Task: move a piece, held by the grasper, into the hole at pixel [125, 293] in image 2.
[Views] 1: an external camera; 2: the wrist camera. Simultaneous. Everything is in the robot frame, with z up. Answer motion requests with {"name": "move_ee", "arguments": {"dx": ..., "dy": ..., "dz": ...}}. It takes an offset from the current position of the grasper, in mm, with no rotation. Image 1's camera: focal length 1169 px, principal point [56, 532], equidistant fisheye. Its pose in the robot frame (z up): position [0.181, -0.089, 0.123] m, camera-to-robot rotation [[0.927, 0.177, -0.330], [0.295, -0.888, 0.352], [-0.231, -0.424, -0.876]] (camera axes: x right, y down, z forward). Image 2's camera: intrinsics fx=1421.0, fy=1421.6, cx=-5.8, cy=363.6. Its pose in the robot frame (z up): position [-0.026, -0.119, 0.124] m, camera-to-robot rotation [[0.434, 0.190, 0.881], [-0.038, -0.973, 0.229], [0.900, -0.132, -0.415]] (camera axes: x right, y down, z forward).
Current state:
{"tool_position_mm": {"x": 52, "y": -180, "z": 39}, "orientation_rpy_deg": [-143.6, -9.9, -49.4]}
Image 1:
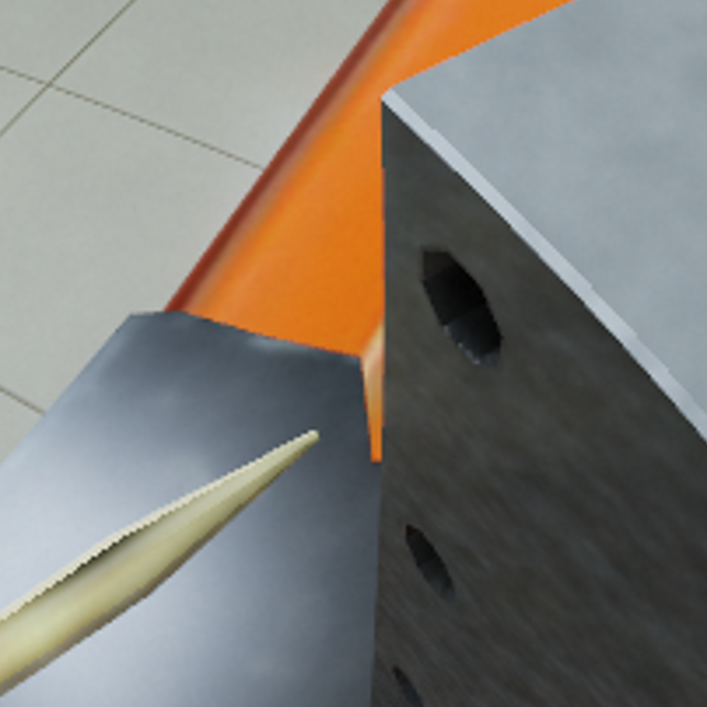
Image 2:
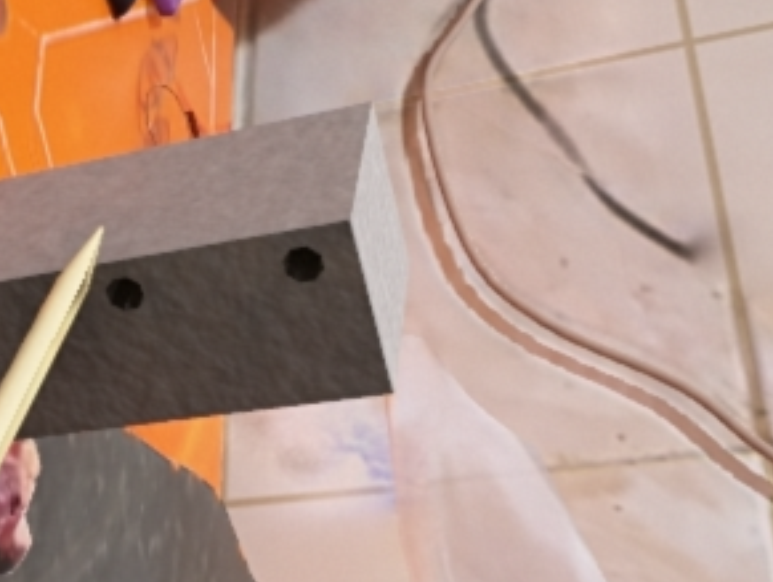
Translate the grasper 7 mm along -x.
{"name": "move_ee", "arguments": {"dx": -7, "dy": 0, "dz": 0}}

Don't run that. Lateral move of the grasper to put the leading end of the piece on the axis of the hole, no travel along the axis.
{"name": "move_ee", "arguments": {"dx": 9, "dy": -9, "dz": 0}}
